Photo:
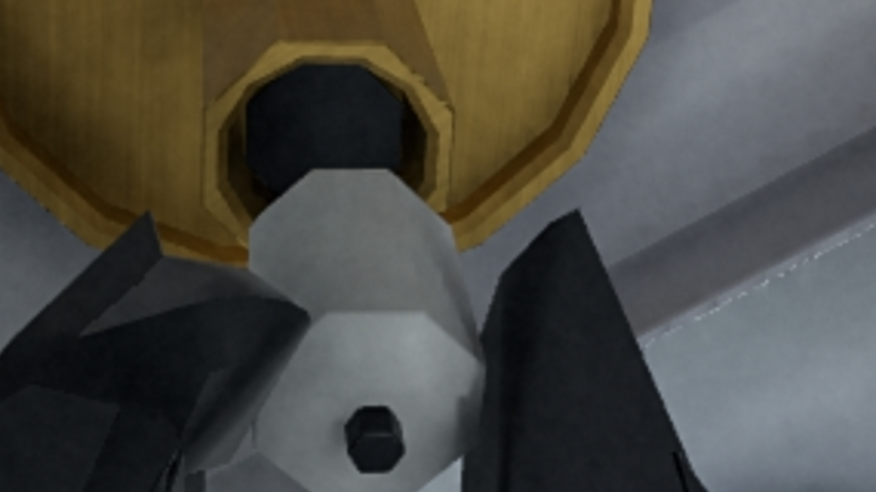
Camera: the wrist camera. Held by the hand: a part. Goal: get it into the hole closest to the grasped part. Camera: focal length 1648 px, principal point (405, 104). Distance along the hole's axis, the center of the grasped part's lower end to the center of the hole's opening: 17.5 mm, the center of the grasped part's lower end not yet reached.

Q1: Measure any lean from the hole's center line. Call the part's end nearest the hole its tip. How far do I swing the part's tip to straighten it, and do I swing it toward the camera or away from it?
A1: 5°, away from the camera

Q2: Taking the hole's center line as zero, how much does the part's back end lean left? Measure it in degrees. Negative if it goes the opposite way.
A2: 1

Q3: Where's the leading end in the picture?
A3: (346, 244)

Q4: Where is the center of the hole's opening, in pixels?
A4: (328, 160)

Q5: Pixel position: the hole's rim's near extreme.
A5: (311, 61)

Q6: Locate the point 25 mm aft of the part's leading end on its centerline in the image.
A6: (373, 436)

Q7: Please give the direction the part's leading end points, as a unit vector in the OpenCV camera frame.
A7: [-0.11, -0.45, 0.89]

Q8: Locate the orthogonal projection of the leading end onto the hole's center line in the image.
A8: (342, 245)

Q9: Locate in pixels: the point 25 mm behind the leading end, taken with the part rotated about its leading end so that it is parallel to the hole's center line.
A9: (374, 409)

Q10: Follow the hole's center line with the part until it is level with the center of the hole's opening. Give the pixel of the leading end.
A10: (331, 159)
